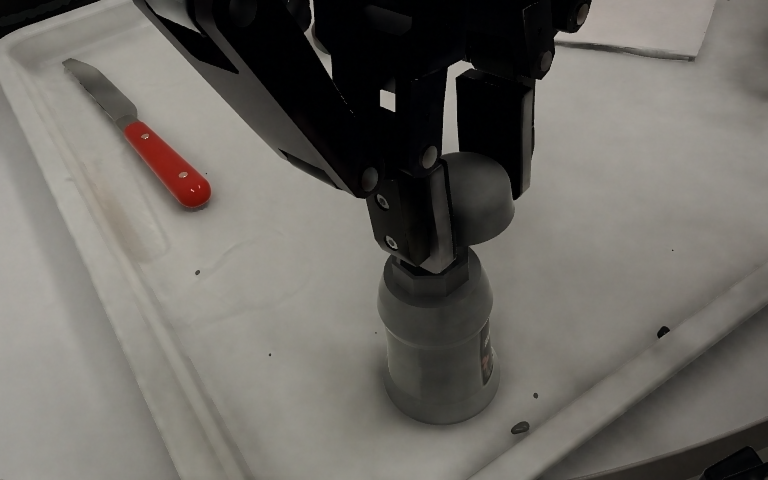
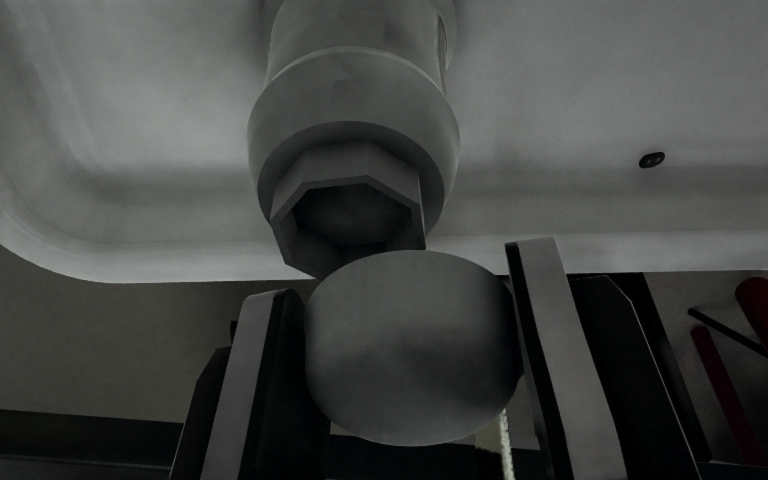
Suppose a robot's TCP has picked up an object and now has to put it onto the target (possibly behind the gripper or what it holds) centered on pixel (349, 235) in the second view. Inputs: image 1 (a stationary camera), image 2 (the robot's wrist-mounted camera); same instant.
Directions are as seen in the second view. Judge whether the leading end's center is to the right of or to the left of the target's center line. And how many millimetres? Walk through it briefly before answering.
Leading end at [410, 327], target at [349, 235]
Gap along the axis ≈ 15.0 mm
Pushed straight on, it lands at [407, 253]
Its miss has a component of 58.1 px right
Scale that way ≈ 6.26 px/mm
Offset = 58.1 / 6.26 = 9.3 mm
Final answer: 9.3 mm right
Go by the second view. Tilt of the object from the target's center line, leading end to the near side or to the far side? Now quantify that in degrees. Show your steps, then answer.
Leading end at [410, 327]
10 mm back along its center line: [412, 385]
If it were straight, that would be at [413, 387]
The difference has a component of 1.6 px to the near side
At about 4.12 px/mm, that's 1.6 / 4.12 = 0.4 mm
Its tail end leans asin(0.4 / 10) = 2° that way, so its leading end points to the far side
Final answer: 2 degrees to the far side
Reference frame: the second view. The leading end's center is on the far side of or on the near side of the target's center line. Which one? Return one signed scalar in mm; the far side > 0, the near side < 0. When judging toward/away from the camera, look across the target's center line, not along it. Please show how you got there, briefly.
The second view: leading end at [410, 327], target at [349, 235]
The first view: leading end at [460, 209], target at [430, 251]
Let g be the gap along the axis, d the offset away from the second view's camera, and s the offset to the right in the second view
s ≈ 9.3 mm
In the second view it looks 12.9 mm out along the axis: 0.7 g + 0.71 d - 0.05 s = 12.9
In the first view it looks 11.3 mm out along the axis: 0.69 g - 0.62 d + 0.37 s = 11.3
Solving: g = 15.0 mm, d = 4.0 mm
Final answer: +4.0
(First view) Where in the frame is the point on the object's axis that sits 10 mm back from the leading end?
[458, 183]
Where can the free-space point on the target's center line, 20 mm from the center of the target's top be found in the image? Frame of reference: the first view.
[425, 202]
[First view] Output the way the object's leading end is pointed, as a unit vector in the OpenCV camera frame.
[0.14, 0.72, 0.68]
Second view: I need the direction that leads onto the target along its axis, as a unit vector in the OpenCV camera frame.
[0.00, -0.70, 0.71]
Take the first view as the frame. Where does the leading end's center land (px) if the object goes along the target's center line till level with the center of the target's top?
[462, 245]
